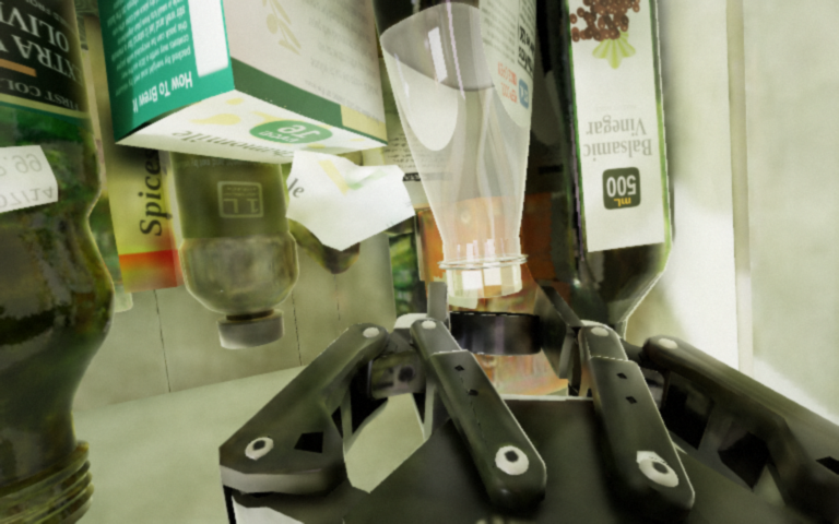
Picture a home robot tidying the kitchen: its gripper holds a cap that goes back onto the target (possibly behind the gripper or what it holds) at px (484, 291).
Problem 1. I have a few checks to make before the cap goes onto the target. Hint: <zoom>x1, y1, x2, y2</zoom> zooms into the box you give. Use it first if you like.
<zoom>420, 230, 580, 390</zoom>
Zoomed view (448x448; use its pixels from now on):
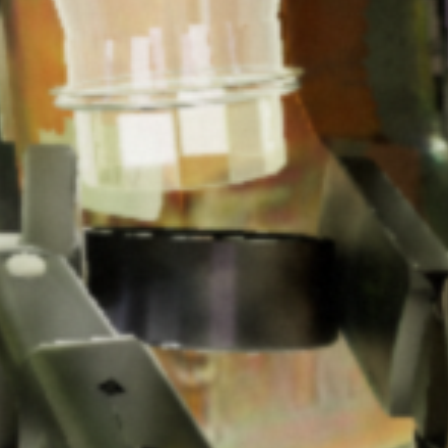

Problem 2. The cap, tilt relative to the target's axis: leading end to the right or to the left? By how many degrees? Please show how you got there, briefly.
Leading end at [202, 230]
10 mm back along its center line: [202, 297]
If it were straight, that would be at [208, 295]
The difference has a component of 5.7 px to the left
At about 6.68 px/mm, that's 5.7 / 6.68 = 0.9 mm
Its rear end leans asin(0.9 / 10) = 5° that way, so its leading end points to the right
So: Right, 5 degrees

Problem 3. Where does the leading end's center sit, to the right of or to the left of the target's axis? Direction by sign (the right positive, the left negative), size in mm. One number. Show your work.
Leading end at [202, 230], target at [181, 171]
Gap along the axis ≈ 6.8 mm
Pushed straight on, it lands at [199, 186]
Its miss has a component of 16.9 px to the right
Scale that way ≈ 6.41 px/mm
Offset = 16.9 / 6.41 = 2.6 mm
So: +2.6

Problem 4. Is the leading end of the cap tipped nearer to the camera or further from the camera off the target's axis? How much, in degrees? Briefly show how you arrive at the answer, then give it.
Leading end at [202, 230]
10 mm back along its center line: [202, 297]
If it were straight, that would be at [208, 295]
The difference has a component of 3.4 px nearer to the camera
At about 1.91 px/mm, that's 3.4 / 1.91 = 1.8 mm
Its rear end leans asin(1.8 / 10) = 10° that way, so its leading end points further from the camera
So: Further, 10 degrees

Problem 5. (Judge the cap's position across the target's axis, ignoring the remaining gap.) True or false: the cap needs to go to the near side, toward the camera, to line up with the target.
False
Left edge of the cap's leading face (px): [77, 227]
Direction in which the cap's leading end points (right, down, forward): [0.02, -1.00, 0.08]
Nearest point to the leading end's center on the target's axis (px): [184, 212]
